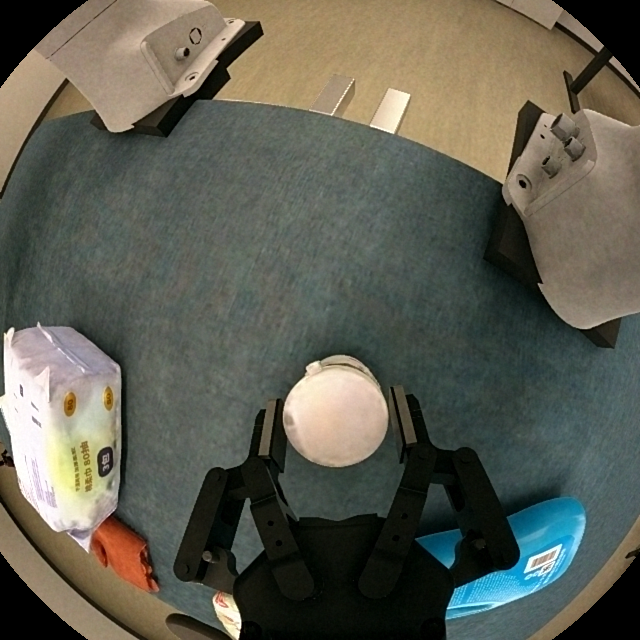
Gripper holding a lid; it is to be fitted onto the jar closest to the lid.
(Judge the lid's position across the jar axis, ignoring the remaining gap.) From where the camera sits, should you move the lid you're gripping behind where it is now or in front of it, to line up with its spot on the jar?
In front
